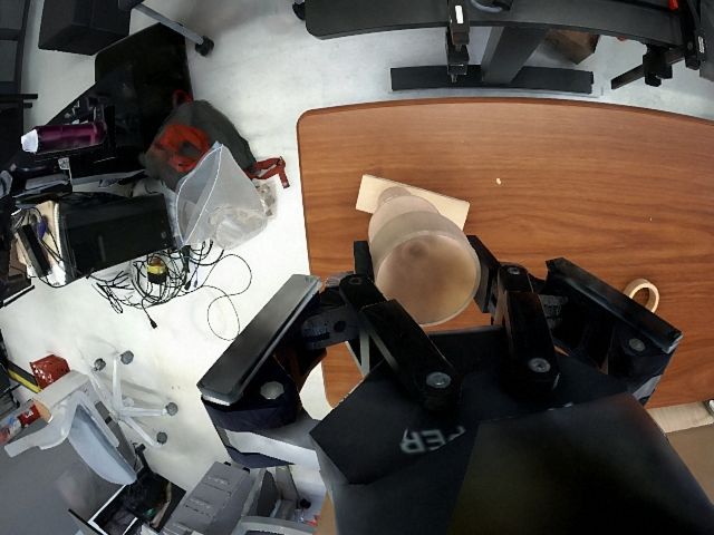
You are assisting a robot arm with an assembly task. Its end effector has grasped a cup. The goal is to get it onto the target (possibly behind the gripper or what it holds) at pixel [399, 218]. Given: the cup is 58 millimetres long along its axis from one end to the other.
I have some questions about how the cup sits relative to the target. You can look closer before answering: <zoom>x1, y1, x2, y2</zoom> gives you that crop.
<zoom>310, 140, 480, 310</zoom>
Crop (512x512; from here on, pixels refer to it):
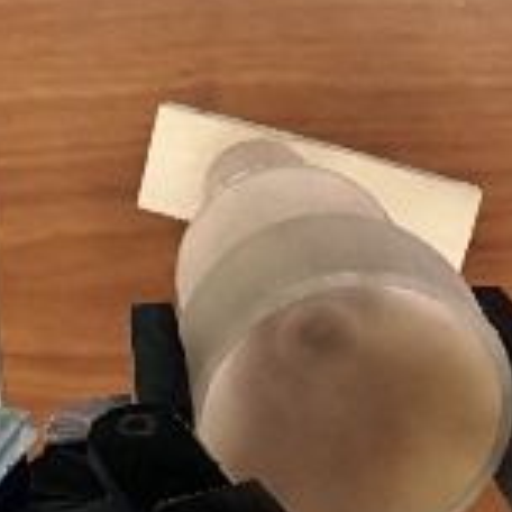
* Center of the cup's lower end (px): (288, 269)
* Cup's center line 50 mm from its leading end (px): (343, 402)
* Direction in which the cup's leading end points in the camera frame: [-0.03, -0.47, 0.88]
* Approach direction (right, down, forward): [0.24, -0.29, 0.93]

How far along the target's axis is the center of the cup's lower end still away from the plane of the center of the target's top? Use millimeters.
Hard to tell from nearly end-on: roughly 13 to 38 mm. A side view would help.
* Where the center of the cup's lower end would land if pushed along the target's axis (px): (306, 239)
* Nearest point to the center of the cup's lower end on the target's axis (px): (247, 266)

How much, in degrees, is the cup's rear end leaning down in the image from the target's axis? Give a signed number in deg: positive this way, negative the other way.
11

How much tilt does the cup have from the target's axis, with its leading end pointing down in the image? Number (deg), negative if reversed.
-11

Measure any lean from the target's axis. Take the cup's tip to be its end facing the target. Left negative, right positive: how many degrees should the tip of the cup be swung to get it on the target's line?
16°

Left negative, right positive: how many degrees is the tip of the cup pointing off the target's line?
-16°
